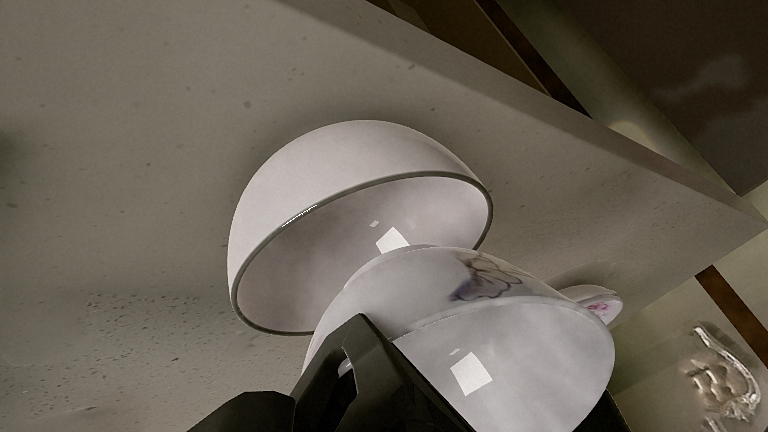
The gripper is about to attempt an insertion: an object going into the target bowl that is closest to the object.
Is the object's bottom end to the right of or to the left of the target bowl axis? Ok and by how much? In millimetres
8 mm right
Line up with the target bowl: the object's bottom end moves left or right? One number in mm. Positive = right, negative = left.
-8
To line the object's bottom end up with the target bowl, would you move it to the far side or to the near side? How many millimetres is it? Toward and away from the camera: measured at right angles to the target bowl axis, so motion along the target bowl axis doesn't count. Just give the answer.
14 mm to the near side
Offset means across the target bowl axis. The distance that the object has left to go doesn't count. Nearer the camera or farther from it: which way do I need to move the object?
Nearer the camera.
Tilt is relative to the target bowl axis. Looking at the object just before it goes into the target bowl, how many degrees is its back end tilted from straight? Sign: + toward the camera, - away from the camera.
+18°
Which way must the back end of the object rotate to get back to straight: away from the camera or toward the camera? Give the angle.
Away from the camera, 18°
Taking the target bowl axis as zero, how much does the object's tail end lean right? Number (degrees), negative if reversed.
-1
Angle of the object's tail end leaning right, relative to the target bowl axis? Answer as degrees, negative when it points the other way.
-1
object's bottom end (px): (404, 297)
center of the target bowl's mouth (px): (370, 266)
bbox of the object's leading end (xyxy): [336, 243, 469, 344]
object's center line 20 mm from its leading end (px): (420, 334)
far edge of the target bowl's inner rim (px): (392, 310)
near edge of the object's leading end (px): (385, 251)
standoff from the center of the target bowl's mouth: 12 mm
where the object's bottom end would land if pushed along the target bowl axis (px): (393, 272)
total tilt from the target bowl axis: 18°
